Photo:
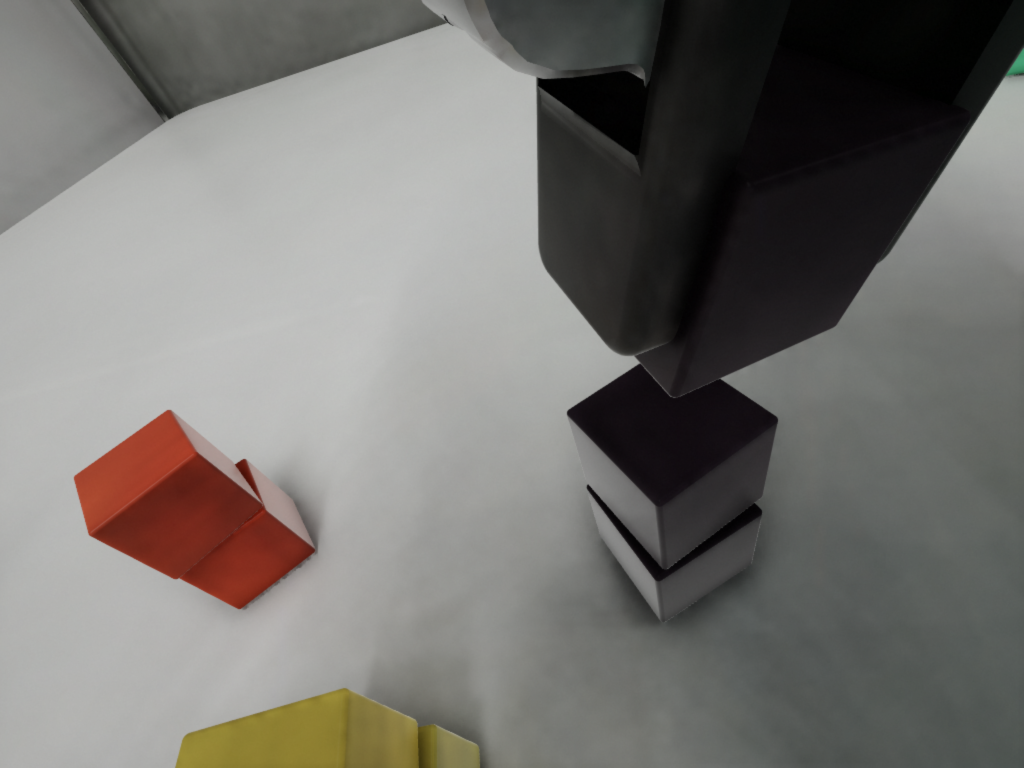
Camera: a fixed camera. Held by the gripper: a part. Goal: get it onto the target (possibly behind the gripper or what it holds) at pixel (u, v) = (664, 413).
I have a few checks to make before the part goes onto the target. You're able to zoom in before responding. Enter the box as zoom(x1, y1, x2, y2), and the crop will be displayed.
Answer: zoom(474, 80, 1024, 630)
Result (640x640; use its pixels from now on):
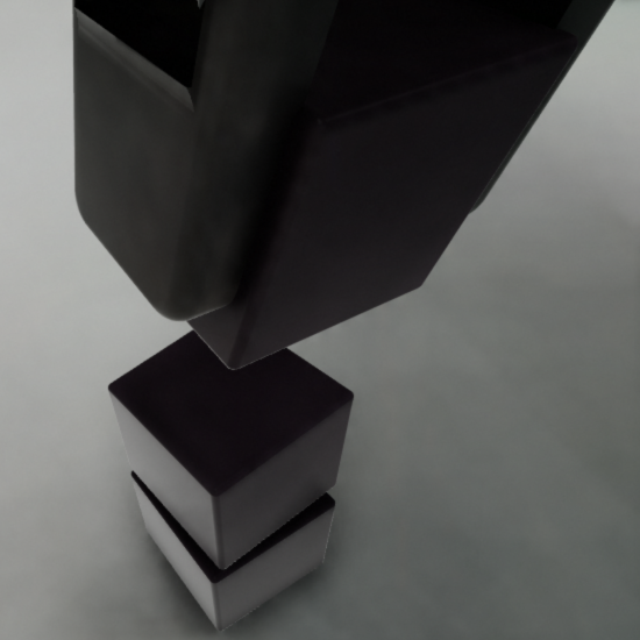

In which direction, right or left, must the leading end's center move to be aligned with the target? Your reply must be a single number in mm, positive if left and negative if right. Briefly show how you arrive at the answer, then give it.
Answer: Leading end at (250, 258), target at (221, 387)
Gap along the axis ≈ 25.1 mm
Pushed straight on, it lands at (251, 392)
Its miss has a component of 29.5 px right
Scale that way ≈ 7.11 px/mm
Offset = 29.5 / 7.11 = 4.1 mm
=> 4.1

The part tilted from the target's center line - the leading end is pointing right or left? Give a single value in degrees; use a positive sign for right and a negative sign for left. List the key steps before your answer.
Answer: Leading end at (250, 258)
10 mm back along its center line: (274, 182)
If it were straight, that would be at (250, 181)
The difference has a component of 24.2 px right
At about 10.52 px/mm, that's 24.2 / 10.52 = 2.3 mm
Its back end leans asin(2.3 / 10) = 13° that way, so its leading end points left
=> -13

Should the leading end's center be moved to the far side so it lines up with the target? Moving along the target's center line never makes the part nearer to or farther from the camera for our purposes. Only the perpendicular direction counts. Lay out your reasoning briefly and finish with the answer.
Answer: Leading end at (250, 258), target at (221, 387)
Gap along the axis ≈ 25.1 mm
Pushed straight on, it lands at (251, 392)
Its miss has a component of 5.0 px to the near side
Scale that way ≈ 5.29 px/mm
Offset = 5.0 / 5.29 = 0.9 mm
=> Yes

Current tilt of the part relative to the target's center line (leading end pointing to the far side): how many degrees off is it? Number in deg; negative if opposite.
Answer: 1

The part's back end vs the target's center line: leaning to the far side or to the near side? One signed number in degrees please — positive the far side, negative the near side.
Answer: -1

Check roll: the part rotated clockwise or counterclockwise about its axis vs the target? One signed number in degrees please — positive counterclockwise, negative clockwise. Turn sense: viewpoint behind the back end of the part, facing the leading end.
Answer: -5
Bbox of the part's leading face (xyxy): [100, 173, 423, 376]
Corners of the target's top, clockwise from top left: (103, 384), (227, 304), (359, 392), (214, 497)
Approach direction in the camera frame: [0.26, 0.67, 0.70]
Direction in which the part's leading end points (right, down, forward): [0.04, 0.64, 0.77]
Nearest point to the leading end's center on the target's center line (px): (213, 256)
